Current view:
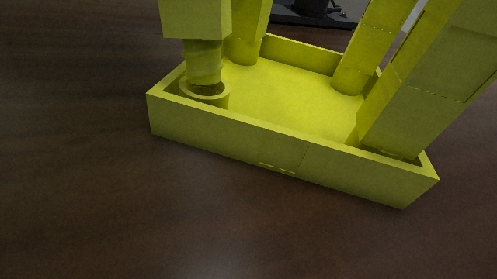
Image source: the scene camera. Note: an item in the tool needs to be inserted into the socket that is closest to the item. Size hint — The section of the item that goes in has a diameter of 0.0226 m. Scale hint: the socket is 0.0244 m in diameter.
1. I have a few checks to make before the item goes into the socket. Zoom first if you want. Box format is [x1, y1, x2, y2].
[150, 0, 290, 140]
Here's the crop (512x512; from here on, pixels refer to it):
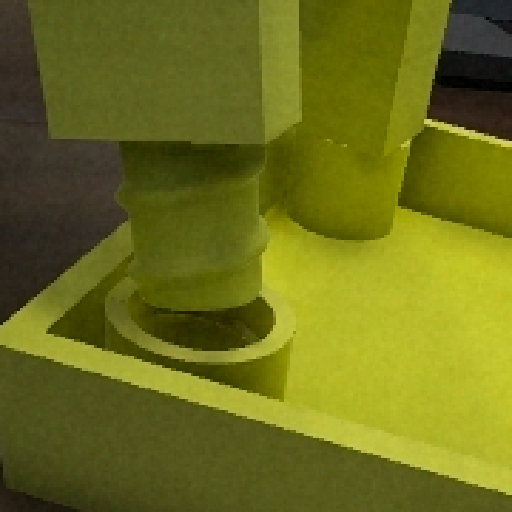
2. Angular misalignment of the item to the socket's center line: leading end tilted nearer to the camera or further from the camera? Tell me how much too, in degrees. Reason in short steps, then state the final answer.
If it were straight, the item would be seen about 61° from end-on
It's seen about 73° from end-on
Its top leans 73 - 61 = 12° further from the camera, so its leading end points nearer to the camera
Final answer: 12° nearer
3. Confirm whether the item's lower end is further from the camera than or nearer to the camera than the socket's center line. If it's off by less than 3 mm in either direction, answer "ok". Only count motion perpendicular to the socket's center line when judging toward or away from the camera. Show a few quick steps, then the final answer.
Leading end at (200, 292), socket at (202, 310)
Gap along the axis ≈ 3.7 mm
Pushed straight in, it lands at (199, 312)
Its miss has a component of 1.6 px nearer to the camera
Scale that way ≈ 3.0 px/mm
Offset = 1.6 / 3.0 = 0.5 mm
Final answer: ok
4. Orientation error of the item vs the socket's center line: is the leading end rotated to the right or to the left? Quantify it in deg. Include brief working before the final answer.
Leading end at (200, 292)
30 mm back along its center line: (183, 93)
If it were straight, that would be at (211, 105)
The difference has a component of 29.6 px to the left
At about 7.08 px/mm, that's 29.6 / 7.08 = 4.2 mm
Its top leans asin(4.2 / 30) = 8° that way, so its leading end points to the right
Final answer: 8° right
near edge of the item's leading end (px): (197, 312)
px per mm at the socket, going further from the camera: 3.0
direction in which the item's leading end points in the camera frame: [-0.02, 0.85, 0.52]
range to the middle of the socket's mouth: 14.6 cm
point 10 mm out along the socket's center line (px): (206, 256)
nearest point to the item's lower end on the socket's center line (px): (204, 291)
